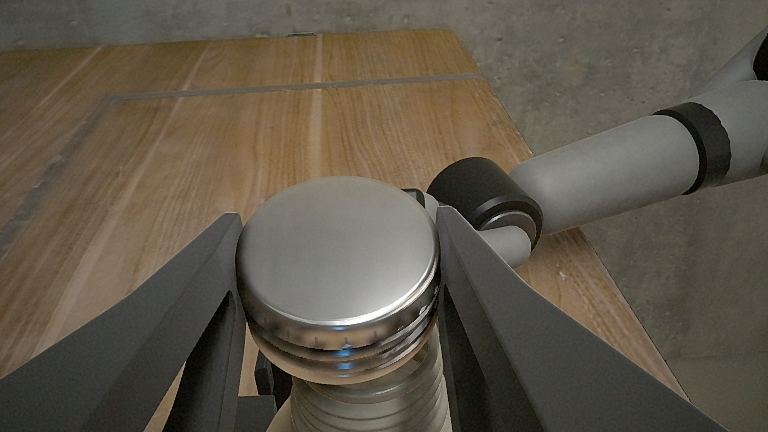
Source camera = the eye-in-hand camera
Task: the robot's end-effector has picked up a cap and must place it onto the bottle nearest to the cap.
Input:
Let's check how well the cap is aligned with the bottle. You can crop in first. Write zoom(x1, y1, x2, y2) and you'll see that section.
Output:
zoom(200, 62, 570, 432)
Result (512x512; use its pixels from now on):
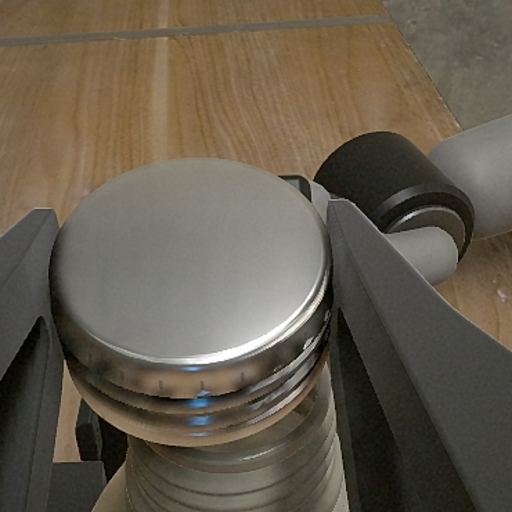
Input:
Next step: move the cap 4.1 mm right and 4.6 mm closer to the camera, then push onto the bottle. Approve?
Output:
No. That move goes the wrong way. Swing the cap's back end 11 degrees farther from the camera, pivoting on its lower end. Move the cap 4.1 mm right and 4.6 mm farther from the camera. Then slide it straight on.
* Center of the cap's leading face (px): (198, 325)
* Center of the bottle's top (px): (229, 377)
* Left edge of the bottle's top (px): (126, 387)
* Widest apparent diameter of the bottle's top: 205 px
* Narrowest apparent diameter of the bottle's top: 151 px
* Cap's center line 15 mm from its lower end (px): (192, 257)
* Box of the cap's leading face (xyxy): [64, 229, 330, 446]
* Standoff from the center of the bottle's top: 16.2 mm
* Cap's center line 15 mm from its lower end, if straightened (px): (190, 242)
